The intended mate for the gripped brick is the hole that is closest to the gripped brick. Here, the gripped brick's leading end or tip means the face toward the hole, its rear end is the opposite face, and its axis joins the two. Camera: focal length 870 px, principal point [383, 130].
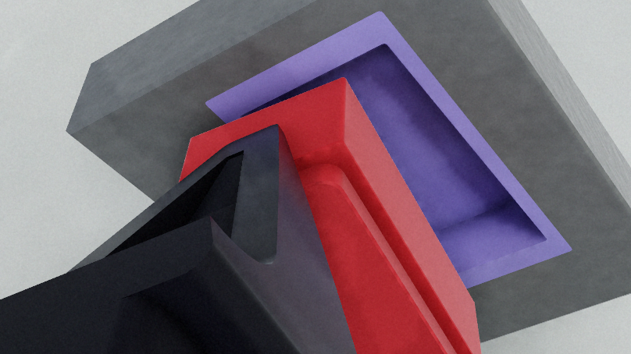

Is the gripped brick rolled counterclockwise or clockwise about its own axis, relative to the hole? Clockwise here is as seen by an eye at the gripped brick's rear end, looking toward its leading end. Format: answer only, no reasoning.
clockwise
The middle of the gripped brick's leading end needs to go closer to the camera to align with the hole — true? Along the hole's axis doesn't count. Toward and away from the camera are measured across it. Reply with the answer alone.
yes
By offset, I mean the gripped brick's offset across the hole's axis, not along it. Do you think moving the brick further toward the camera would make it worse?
No
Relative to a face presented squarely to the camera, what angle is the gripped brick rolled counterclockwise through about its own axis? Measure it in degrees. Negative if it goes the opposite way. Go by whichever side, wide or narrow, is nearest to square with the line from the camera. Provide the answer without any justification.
27
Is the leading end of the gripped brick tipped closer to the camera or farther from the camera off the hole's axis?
farther
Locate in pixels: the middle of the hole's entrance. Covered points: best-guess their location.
[404, 182]
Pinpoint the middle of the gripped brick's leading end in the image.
[343, 227]
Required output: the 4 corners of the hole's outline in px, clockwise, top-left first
[238, 116], [385, 42], [547, 240], [418, 287]
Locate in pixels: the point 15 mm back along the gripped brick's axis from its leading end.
[341, 281]
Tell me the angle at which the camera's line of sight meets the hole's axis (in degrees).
48°
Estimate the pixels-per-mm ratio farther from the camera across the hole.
3.3
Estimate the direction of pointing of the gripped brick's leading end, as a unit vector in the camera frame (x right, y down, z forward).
[-0.02, -0.59, 0.81]
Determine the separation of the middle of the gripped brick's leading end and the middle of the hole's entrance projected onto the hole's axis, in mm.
7.9 mm
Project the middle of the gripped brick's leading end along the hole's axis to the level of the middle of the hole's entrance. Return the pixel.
[344, 197]
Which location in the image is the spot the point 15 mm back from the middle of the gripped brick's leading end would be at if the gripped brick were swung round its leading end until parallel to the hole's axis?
[340, 289]
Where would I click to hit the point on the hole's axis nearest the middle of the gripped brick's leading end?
[404, 212]
